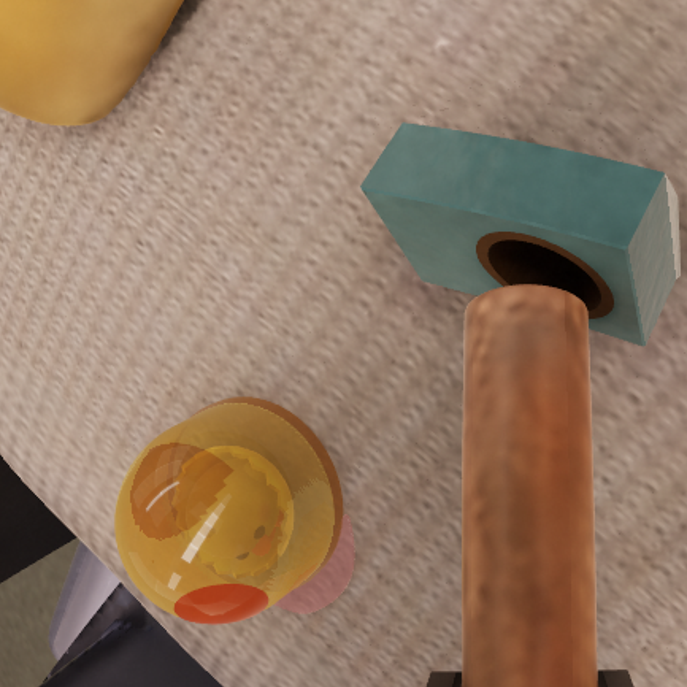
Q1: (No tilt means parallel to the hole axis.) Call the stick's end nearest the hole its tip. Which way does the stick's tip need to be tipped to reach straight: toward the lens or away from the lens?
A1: Toward the lens, by 7°.
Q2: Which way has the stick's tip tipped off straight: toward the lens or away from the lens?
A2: Away from the lens, by 7°.
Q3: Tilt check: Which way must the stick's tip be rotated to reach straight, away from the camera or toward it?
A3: The tip must be rotated 7° toward the camera.
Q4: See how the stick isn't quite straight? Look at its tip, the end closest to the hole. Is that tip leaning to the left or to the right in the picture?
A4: Left
